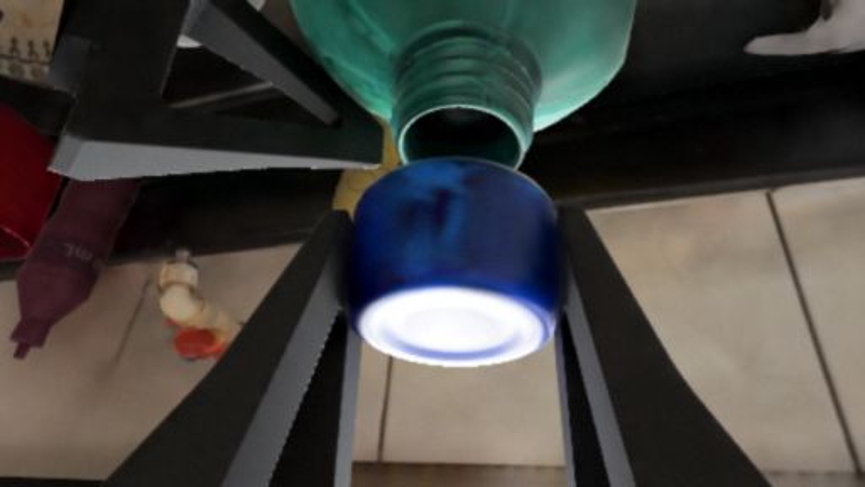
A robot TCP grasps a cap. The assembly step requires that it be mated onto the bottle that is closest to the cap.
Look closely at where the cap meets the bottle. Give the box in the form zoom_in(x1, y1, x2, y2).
zoom_in(200, 10, 670, 480)
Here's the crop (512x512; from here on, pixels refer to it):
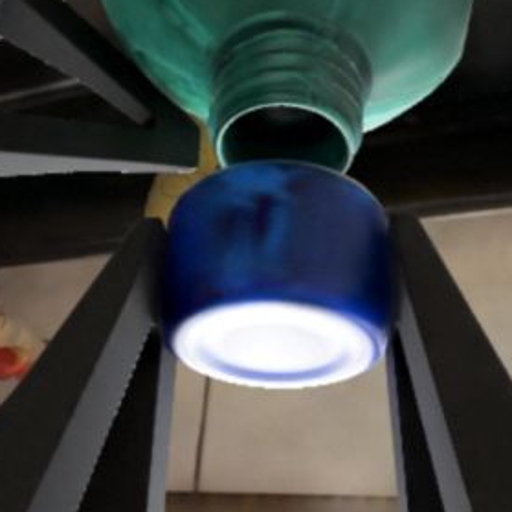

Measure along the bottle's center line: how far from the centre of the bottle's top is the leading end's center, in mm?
23.1 mm

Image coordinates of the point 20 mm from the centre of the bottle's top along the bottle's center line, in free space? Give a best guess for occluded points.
[277, 241]

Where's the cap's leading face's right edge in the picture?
[386, 237]

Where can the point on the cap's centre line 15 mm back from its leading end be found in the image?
[274, 316]

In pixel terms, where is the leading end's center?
[277, 232]

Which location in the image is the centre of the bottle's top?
[283, 153]

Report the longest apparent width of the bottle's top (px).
142

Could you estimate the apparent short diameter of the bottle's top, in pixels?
96

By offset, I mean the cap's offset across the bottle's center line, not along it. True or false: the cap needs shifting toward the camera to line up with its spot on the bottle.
False

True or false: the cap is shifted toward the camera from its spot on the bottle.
True

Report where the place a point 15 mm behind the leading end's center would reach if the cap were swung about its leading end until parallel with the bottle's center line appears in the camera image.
[272, 318]

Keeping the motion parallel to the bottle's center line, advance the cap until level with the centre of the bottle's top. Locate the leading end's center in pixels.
[284, 126]

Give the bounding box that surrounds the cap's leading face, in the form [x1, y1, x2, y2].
[168, 157, 388, 287]

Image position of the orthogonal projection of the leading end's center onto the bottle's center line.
[276, 256]

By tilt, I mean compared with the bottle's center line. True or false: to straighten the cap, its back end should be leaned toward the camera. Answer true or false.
false

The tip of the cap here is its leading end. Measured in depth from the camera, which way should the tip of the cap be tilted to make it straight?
Toward the camera
